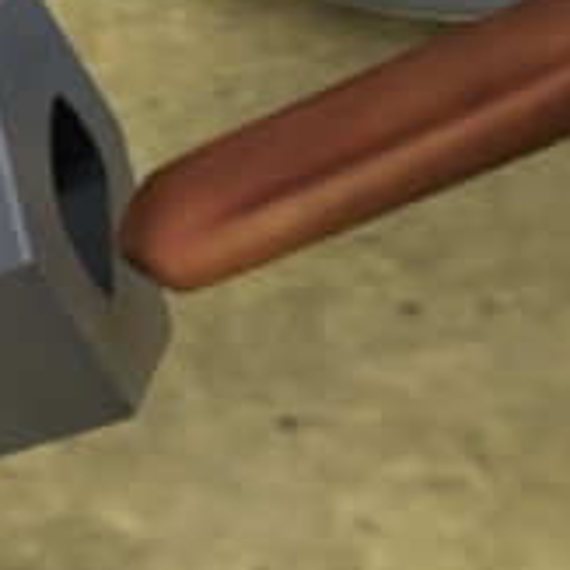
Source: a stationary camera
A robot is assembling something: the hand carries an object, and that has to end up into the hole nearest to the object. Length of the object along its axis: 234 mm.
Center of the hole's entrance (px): (81, 188)
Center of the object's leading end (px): (122, 251)
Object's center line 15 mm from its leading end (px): (307, 170)
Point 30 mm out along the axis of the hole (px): (468, 54)
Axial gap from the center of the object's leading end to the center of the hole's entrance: 2.6 mm
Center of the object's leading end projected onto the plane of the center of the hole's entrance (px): (90, 261)
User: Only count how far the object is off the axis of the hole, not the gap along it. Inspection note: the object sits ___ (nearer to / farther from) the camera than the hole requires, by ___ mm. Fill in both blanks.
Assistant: Nearer to, 4.1 mm
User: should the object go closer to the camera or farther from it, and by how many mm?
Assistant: farther from the camera, 4.1 mm
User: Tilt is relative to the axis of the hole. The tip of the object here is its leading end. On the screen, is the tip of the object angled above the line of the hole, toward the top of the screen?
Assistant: No
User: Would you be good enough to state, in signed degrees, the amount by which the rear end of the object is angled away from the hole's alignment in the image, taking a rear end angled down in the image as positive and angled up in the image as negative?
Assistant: -5.5°
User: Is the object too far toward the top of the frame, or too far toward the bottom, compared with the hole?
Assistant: Too far toward the bottom
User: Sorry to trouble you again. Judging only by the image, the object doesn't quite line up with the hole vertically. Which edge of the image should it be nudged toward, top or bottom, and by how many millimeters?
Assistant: Top, 5.6 mm
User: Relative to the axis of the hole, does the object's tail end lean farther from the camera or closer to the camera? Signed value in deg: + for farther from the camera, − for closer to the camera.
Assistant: -1.1
